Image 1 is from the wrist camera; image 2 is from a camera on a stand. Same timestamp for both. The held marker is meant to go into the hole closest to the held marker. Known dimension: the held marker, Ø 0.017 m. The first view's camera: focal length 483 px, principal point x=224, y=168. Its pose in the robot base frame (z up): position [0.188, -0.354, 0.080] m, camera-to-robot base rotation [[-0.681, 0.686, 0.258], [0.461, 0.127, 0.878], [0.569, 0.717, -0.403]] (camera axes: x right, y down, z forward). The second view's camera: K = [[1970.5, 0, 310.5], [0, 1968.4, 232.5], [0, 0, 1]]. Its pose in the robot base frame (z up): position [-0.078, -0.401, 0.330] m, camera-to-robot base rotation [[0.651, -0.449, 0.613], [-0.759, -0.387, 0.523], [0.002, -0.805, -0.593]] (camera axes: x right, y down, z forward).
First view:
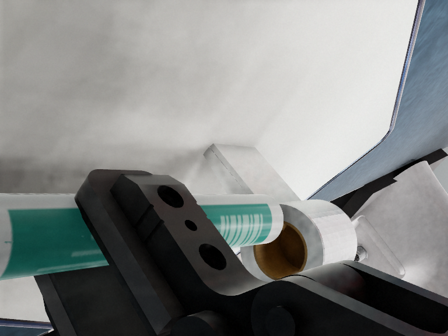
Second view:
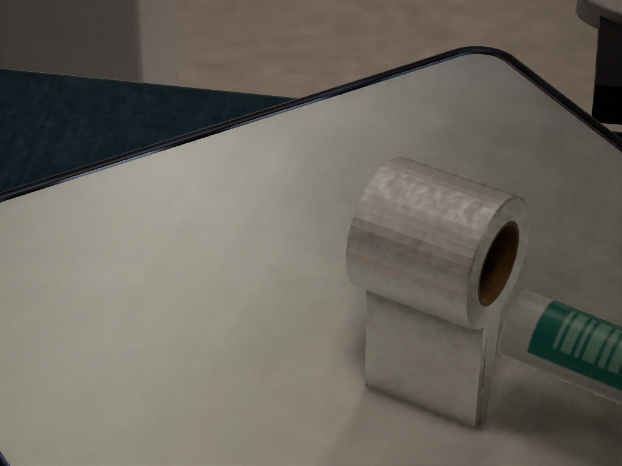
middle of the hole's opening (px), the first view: x=279, y=250
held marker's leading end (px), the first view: x=263, y=218
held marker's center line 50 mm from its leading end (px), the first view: x=159, y=225
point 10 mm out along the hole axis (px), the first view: x=265, y=254
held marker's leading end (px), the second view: x=513, y=322
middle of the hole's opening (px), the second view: x=498, y=263
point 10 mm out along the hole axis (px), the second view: x=536, y=277
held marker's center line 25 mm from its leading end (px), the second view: x=609, y=360
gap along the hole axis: 8.0 mm
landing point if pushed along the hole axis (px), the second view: x=483, y=311
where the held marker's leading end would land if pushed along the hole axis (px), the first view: x=274, y=217
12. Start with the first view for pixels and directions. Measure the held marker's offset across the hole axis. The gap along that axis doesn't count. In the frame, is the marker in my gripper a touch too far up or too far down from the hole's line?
up
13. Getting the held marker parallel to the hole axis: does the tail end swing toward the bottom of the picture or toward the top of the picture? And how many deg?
down, 3 degrees
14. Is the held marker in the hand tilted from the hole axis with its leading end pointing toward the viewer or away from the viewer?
toward
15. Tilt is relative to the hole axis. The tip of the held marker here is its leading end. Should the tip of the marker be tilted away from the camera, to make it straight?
Yes
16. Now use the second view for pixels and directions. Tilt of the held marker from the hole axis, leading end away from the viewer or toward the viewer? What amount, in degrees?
toward, 3 degrees
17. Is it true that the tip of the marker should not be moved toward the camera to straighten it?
Yes
